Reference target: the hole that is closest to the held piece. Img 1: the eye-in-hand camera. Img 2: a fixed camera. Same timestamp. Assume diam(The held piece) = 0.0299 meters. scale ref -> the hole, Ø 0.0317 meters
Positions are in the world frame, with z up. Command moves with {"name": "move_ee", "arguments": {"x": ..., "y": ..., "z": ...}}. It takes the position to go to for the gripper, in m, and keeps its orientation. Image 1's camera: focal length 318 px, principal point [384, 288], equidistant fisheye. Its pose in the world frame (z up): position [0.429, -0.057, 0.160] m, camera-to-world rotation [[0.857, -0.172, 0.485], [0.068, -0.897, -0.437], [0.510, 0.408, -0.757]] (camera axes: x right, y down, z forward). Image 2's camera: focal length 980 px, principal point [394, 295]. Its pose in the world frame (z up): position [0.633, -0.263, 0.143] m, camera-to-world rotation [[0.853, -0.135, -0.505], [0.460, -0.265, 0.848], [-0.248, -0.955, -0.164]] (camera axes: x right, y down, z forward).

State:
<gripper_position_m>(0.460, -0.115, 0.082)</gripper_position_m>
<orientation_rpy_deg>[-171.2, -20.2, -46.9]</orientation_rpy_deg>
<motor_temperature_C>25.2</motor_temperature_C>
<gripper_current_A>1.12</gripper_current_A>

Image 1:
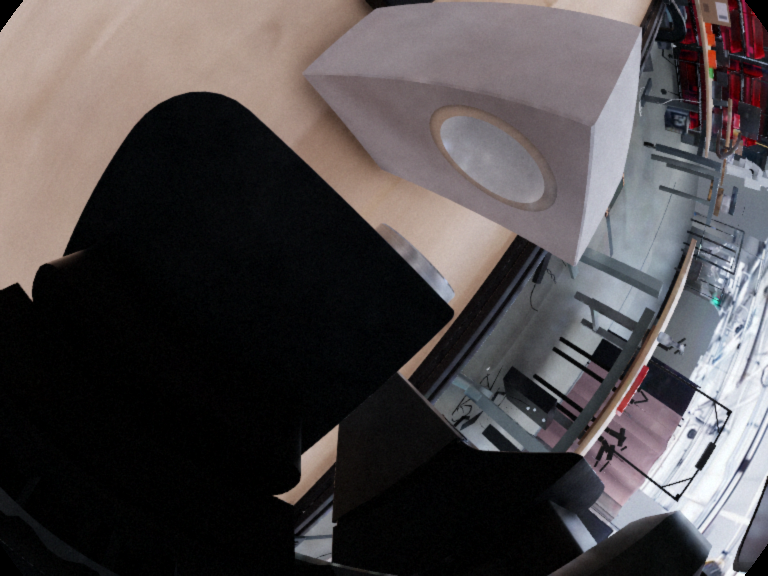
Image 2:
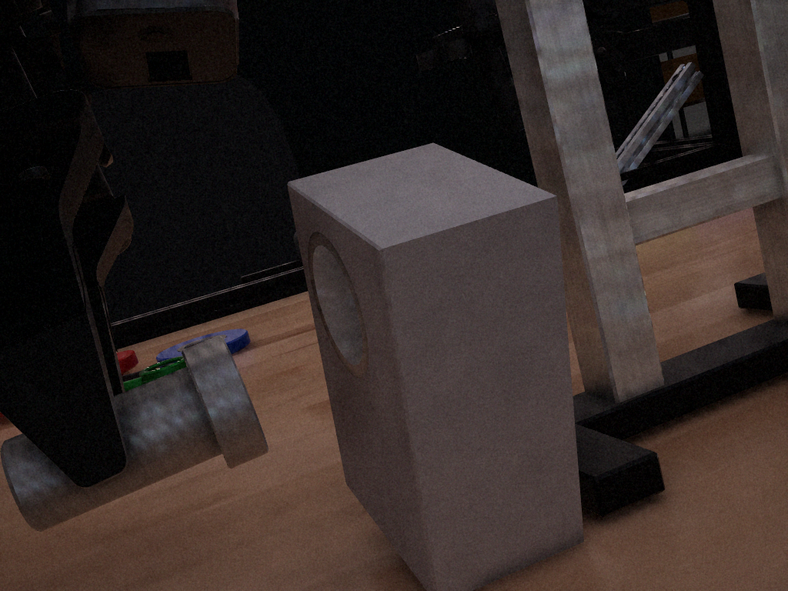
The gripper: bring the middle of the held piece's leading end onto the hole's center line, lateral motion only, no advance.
{"name": "move_ee", "arguments": {"x": 0.452, "y": -0.108, "z": 0.094}}
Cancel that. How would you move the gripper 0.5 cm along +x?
{"name": "move_ee", "arguments": {"x": 0.465, "y": -0.115, "z": 0.082}}
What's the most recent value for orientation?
[-171.2, -20.2, -46.9]
